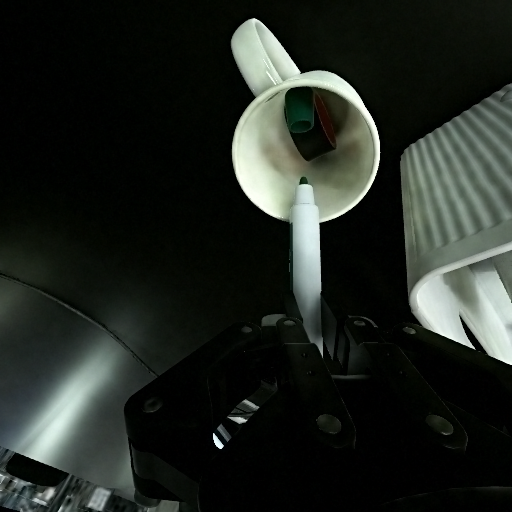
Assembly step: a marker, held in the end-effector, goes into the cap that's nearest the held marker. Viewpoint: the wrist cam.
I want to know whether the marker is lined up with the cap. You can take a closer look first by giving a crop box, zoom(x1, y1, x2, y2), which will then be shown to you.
zoom(230, 90, 400, 260)
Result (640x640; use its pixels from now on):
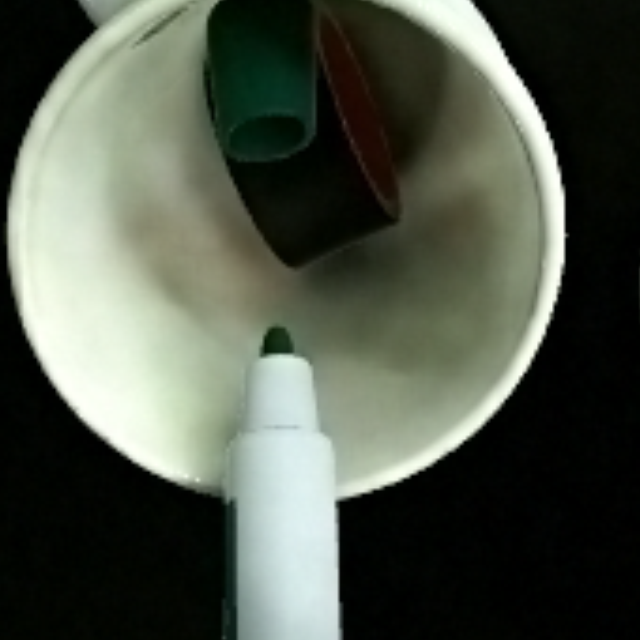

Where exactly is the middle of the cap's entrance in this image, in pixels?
(267, 137)

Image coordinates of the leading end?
(276, 329)

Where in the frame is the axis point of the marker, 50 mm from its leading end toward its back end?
(281, 619)

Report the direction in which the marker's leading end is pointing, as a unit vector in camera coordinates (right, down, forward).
[0.02, -0.98, 0.22]

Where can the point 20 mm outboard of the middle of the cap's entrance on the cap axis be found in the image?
(270, 247)

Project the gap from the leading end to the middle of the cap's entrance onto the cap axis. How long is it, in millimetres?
35 mm

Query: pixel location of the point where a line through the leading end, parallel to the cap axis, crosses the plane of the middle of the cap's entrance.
(270, 134)

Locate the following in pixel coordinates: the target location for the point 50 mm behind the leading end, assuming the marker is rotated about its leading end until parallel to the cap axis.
(285, 624)

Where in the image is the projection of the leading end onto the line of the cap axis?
(272, 331)

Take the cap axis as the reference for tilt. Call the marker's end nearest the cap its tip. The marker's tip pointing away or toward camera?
away

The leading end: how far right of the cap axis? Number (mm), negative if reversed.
1
